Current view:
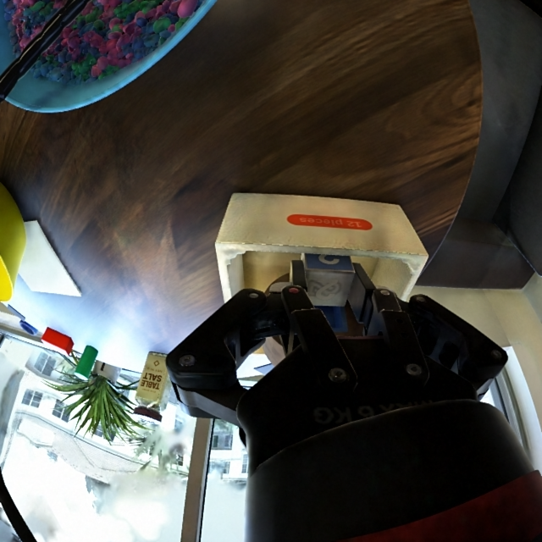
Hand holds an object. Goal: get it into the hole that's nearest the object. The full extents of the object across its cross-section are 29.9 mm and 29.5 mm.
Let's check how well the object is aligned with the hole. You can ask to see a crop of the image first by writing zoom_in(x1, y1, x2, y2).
zoom_in(260, 230, 390, 360)
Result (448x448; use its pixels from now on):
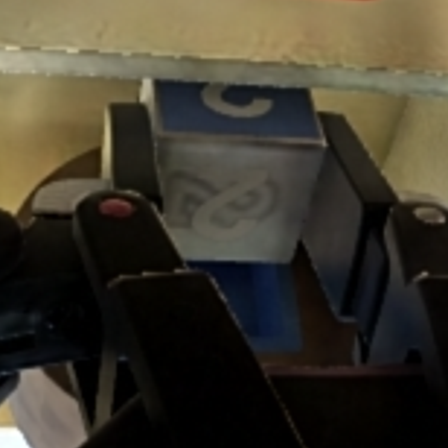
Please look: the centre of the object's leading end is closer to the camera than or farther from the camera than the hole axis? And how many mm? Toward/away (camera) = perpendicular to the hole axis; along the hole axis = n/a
farther, 13.1 mm
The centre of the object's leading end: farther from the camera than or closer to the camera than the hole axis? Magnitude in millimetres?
farther, 13.1 mm
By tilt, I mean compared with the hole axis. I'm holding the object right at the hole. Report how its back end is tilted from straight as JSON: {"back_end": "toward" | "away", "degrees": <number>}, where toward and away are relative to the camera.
{"back_end": "away", "degrees": 5}
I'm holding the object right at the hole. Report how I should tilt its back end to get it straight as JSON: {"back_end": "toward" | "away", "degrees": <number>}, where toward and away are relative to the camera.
{"back_end": "toward", "degrees": 5}
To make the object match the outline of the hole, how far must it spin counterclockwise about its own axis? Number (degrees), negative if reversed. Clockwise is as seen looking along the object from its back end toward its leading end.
0
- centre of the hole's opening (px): [194, 266]
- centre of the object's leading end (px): [208, 208]
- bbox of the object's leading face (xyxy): [131, 155, 292, 265]
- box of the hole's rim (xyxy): [110, 201, 285, 338]
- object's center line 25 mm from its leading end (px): [229, 107]
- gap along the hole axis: 2.7 mm
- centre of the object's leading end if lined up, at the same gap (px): [196, 258]
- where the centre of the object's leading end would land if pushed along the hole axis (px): [206, 217]
